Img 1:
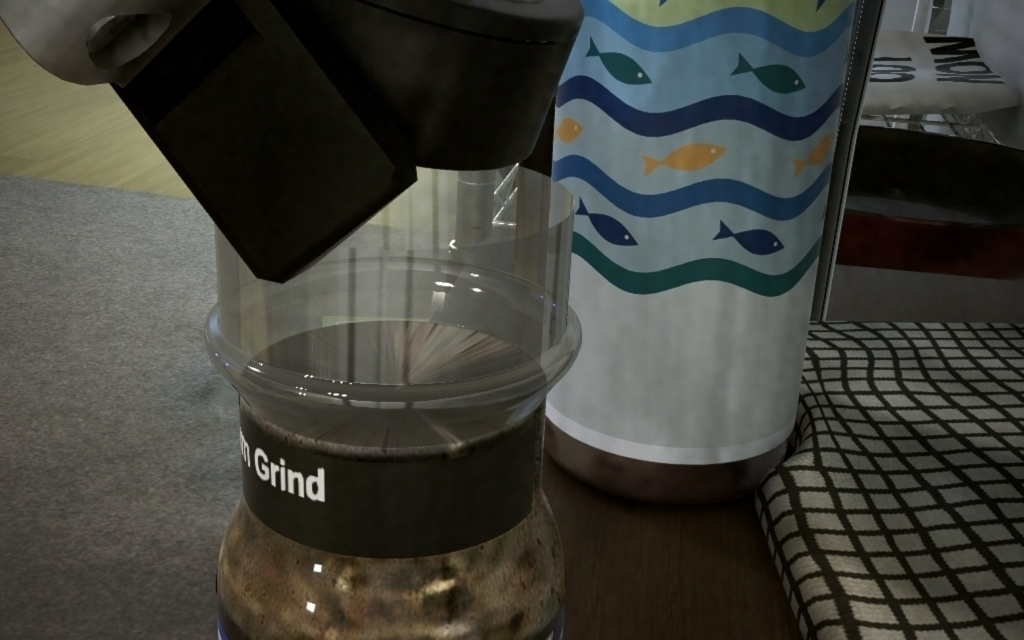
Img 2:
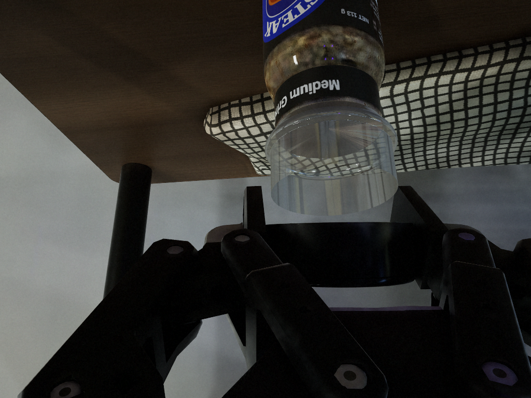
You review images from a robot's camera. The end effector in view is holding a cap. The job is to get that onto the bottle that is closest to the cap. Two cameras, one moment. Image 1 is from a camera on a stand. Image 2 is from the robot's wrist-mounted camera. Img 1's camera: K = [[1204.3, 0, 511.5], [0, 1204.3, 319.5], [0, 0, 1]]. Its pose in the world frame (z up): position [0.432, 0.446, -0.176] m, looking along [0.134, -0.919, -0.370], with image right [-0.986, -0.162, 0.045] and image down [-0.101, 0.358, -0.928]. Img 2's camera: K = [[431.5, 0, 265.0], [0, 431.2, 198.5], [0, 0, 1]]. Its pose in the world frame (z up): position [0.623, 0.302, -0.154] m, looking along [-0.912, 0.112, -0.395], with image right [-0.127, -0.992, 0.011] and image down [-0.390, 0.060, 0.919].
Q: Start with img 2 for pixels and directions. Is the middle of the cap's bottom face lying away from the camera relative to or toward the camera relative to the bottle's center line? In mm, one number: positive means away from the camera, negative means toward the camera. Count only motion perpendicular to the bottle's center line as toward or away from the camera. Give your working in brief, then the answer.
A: Img 2: leading end at (335, 224), bottle at (330, 153)
Img 1: leading end at (345, 77), bottle at (395, 313)
Let g be the gap along the axis, d the offset away from img 2's camera, and s the offset to the right in img 2
s ≈ -0.1 mm
In img 2 it looks 25.0 mm out along the axis: 0.88 g + 0.48 d = 25.0
In img 1 it looks -6.7 mm across the axis (right is positive): 0.98 d + 0.2 s = -6.7
Solving: g = 32.1 mm, d = -6.8 mm
So: -6.8

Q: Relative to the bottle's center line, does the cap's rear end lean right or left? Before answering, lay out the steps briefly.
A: Leading end at (335, 224)
10 mm back along its center line: (336, 252)
If it were straight, that would be at (337, 251)
The difference has a component of 1.6 px left
At about 2.91 px/mm, that's 1.6 / 2.91 = 0.5 mm
Its rear end leans asin(0.5 / 10) = 3° that way, so its leading end points right
So: left

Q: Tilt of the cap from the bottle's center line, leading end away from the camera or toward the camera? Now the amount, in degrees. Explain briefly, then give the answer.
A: If it were straight, the cap would be seen about 71° from end-on
It's seen about 89° from end-on
Its rear end leans 89 - 71 = 18° away from the camera, so its leading end points toward the camera
So: 18° toward

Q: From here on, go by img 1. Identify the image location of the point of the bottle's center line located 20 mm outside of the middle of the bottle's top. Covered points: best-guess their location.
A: (397, 173)

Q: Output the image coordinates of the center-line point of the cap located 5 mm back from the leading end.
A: (357, 40)

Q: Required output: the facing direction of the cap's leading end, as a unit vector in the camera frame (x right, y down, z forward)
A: [-0.34, 0.84, 0.43]

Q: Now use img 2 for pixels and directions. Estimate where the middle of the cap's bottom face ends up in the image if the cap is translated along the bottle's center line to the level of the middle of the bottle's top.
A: (329, 145)

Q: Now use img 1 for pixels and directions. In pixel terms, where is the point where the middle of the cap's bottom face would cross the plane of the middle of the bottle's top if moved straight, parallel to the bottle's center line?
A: (347, 309)
